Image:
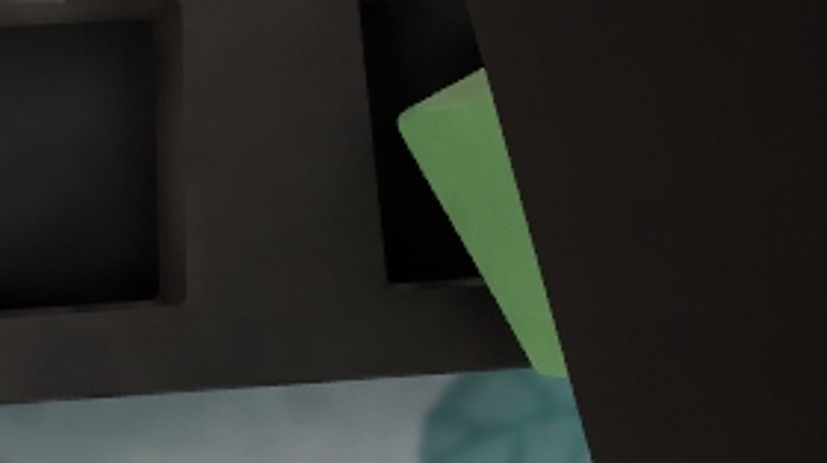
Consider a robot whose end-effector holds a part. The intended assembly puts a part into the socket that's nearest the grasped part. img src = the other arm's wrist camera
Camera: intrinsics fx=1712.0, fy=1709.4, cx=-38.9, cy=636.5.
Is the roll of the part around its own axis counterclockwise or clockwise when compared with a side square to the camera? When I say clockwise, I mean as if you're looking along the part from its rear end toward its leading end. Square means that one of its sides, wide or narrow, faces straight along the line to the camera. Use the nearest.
Counterclockwise

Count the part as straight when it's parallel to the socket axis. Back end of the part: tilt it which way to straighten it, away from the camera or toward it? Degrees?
Toward the camera, 4°

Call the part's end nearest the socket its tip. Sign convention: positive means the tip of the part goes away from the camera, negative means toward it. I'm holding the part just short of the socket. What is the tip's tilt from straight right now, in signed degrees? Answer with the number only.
-4

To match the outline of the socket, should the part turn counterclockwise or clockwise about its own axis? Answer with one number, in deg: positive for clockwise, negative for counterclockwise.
24

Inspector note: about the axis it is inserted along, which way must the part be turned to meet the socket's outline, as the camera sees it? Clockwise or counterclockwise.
clockwise

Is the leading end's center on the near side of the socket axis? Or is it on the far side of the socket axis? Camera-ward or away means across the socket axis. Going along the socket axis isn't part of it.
Far side

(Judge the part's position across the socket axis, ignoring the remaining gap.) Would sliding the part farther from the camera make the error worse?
Yes

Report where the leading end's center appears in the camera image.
[585, 184]

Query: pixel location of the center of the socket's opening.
[510, 130]

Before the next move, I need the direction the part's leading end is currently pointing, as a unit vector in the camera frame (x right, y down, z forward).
[-0.11, -0.18, 0.98]

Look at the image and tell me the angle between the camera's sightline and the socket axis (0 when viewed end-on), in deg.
20

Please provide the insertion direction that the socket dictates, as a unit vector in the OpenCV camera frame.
[-0.04, -0.23, 0.97]

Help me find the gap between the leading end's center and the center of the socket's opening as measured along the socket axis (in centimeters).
0.8

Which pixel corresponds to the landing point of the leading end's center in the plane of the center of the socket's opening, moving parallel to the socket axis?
[561, 186]
